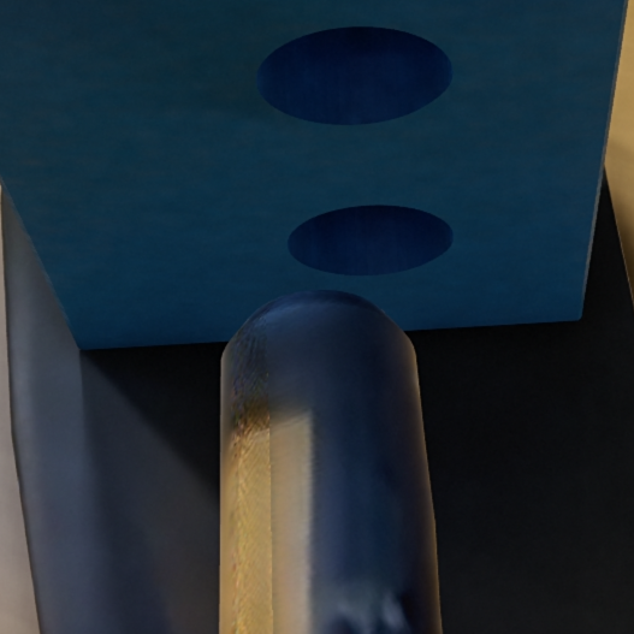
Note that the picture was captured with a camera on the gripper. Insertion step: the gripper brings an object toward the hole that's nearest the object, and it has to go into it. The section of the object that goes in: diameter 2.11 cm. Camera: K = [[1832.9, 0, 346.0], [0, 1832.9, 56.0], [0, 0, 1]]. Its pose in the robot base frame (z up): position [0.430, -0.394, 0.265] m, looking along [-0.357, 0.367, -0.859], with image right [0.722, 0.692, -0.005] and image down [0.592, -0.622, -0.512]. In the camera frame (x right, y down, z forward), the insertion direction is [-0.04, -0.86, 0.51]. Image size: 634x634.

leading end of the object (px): (317, 335)
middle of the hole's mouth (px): (354, 78)
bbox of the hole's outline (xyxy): [256, 26, 453, 124]
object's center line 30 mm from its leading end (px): (327, 584)
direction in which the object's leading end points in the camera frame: [-0.04, -0.69, 0.73]
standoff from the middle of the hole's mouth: 30.0 mm
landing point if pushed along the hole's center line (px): (308, 93)
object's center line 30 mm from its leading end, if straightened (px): (327, 618)
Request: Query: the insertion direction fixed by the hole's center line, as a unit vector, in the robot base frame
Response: [-0.72, 0.69, 0.00]
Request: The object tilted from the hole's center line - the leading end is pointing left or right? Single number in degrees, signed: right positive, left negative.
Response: 0
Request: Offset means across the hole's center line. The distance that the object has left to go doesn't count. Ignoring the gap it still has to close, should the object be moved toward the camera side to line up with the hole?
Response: Yes
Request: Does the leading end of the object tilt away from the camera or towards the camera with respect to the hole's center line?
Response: away
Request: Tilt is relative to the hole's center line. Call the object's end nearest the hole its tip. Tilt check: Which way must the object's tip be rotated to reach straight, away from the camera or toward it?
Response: The tip must be rotated 16° toward the camera.
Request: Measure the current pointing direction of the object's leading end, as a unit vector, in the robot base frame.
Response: [-0.70, 0.66, -0.27]
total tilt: 16°
